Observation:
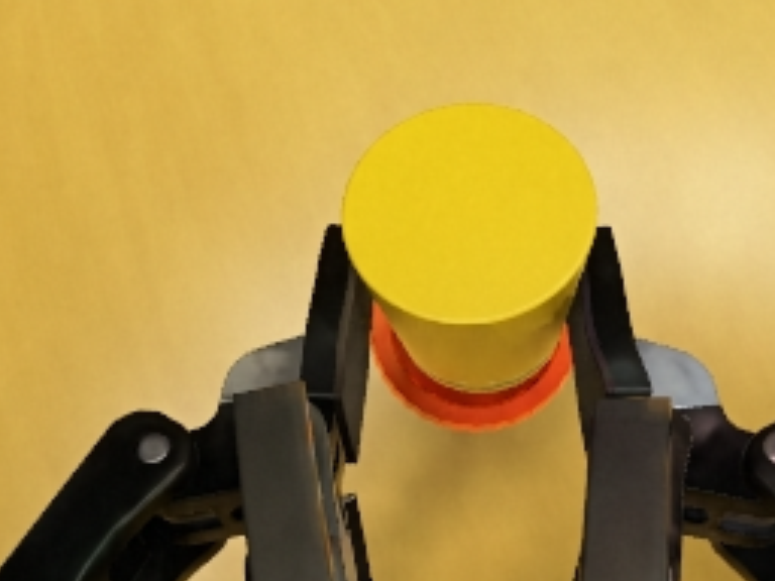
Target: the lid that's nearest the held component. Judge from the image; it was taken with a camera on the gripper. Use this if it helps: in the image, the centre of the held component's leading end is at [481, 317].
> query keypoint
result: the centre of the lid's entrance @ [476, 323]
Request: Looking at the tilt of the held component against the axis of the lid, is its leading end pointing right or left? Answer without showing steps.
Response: right

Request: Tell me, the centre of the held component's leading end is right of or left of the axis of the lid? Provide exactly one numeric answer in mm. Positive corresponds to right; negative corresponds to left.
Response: 1

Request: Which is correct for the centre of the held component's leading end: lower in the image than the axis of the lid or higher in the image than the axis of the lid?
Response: lower

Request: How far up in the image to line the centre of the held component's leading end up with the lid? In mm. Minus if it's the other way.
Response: 2

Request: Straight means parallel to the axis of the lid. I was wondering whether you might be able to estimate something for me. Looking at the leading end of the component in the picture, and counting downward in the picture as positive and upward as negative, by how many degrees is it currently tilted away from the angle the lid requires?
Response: +11°
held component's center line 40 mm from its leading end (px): [471, 230]
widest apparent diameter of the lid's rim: 169 px
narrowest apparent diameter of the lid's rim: 160 px

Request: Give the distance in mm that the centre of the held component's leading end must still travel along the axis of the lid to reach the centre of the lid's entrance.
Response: Unclear from nearly end-on: probably 9 to 30 mm. A look from the side would settle it.
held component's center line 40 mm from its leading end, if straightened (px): [492, 271]
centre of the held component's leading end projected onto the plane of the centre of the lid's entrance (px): [478, 329]
